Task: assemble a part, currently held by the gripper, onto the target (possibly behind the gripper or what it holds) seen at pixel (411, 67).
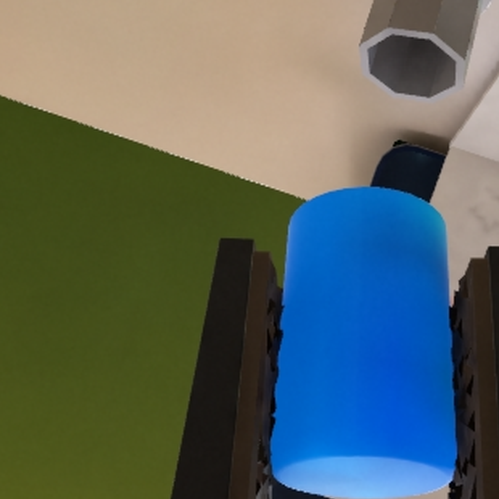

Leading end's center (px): [367, 230]
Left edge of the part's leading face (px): [288, 223]
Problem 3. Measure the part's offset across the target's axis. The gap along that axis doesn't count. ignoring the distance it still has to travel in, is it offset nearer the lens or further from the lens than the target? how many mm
further from the lens, 3.2 mm
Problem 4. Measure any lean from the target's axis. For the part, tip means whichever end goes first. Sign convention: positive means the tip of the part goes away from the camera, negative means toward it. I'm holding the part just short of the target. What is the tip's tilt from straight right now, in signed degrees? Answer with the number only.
6
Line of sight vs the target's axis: 51°
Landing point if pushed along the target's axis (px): [408, 79]
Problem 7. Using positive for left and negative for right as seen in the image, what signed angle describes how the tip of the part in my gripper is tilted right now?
12°
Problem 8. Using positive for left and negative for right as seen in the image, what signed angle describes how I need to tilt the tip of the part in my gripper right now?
-12°
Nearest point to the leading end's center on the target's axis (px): [369, 221]
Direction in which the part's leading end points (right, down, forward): [0.02, -0.85, 0.53]
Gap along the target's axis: 29.9 mm
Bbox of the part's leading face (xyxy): [289, 186, 445, 268]
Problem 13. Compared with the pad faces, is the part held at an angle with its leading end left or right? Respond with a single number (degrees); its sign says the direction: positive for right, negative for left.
0
